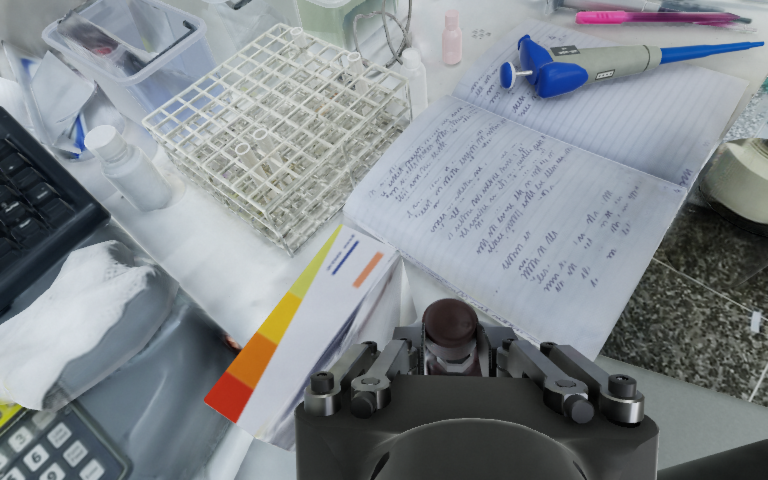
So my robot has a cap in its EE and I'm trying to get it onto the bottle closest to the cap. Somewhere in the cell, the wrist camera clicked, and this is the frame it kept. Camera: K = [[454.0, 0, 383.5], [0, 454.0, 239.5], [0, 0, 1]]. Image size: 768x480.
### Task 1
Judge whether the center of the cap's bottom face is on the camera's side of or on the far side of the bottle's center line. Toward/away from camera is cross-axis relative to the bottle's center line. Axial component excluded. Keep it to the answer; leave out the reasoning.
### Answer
Camera's side
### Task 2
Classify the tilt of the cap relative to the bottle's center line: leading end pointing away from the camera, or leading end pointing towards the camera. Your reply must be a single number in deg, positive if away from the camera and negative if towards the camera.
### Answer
-6.9
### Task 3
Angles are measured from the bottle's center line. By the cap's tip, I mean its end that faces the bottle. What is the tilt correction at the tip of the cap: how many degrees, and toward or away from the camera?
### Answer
6.9° away from the camera
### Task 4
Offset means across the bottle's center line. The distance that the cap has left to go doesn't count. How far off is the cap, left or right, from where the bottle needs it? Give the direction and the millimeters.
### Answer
2.7 mm left
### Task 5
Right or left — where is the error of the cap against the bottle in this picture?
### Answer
Left
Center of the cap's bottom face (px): (450, 335)
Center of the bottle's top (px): (455, 348)
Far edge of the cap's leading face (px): (450, 311)
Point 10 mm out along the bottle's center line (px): (455, 342)
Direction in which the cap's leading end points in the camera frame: [0.10, 0.63, 0.77]
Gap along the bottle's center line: 32.9 mm
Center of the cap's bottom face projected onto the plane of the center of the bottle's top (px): (450, 356)
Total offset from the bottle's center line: 5.6 mm
